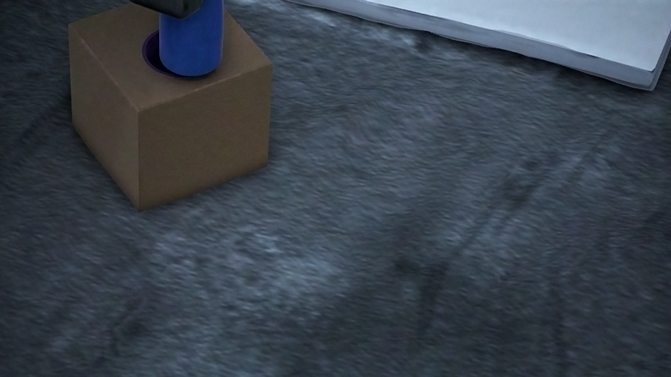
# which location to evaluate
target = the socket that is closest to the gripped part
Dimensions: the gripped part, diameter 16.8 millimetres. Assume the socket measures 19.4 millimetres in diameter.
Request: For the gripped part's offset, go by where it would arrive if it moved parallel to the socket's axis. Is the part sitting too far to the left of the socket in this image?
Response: No

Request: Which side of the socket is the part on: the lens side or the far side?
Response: the lens side

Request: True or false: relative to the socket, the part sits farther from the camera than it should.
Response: False
